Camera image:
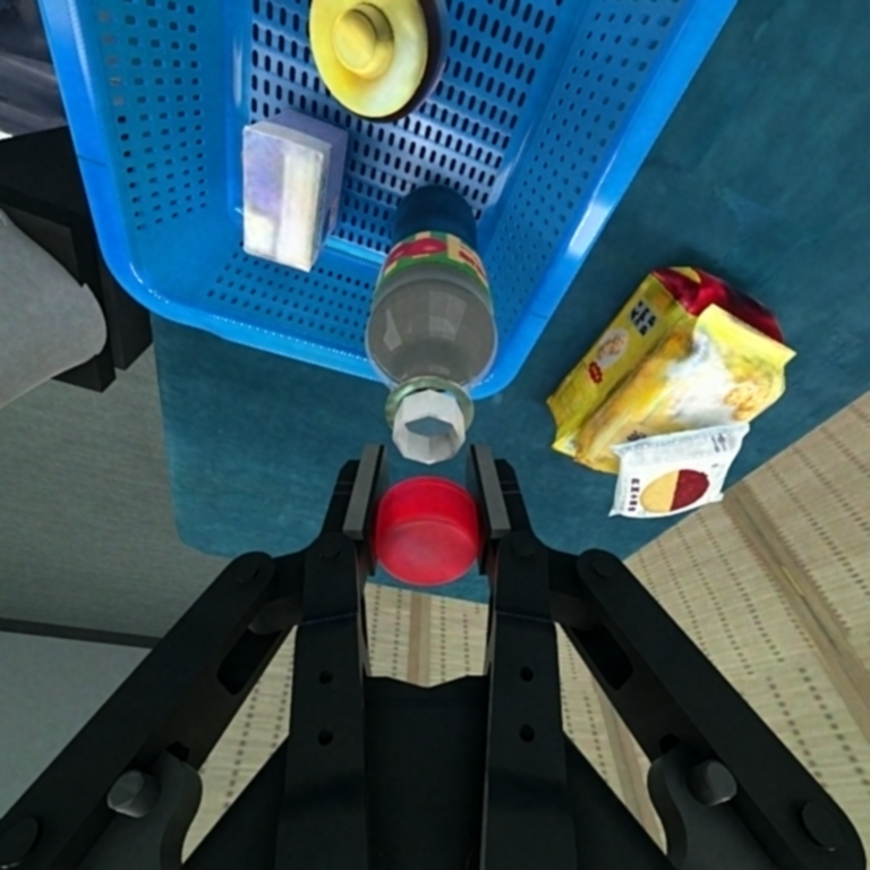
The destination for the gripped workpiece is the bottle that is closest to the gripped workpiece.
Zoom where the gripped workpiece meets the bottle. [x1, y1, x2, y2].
[300, 340, 550, 590]
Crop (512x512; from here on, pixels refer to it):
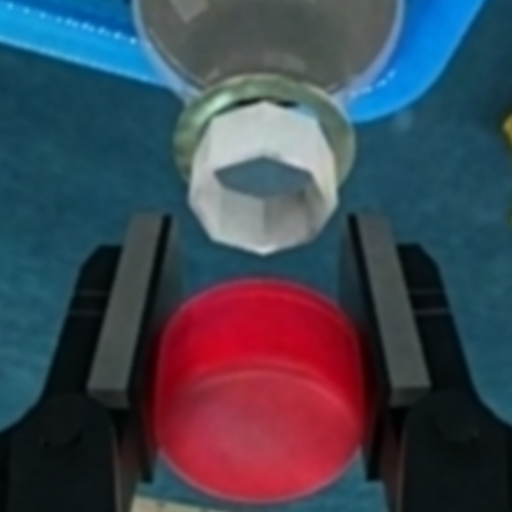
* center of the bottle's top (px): (263, 204)
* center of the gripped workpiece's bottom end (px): (259, 358)
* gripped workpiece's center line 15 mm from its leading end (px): (259, 434)
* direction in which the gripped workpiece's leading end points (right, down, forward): [-0.01, -0.52, 0.85]
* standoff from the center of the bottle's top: 2.66 cm
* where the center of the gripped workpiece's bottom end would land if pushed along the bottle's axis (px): (263, 232)
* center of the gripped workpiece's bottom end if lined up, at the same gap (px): (259, 331)
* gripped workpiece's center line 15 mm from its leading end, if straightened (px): (257, 448)
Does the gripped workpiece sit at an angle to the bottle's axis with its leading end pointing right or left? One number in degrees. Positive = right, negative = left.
-0.8
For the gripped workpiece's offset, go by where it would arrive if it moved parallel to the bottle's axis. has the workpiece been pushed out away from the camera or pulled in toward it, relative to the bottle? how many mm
pushed out away from the camera, 7.1 mm
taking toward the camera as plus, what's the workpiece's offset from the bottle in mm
-7.1 mm
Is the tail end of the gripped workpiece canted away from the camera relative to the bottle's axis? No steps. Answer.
no
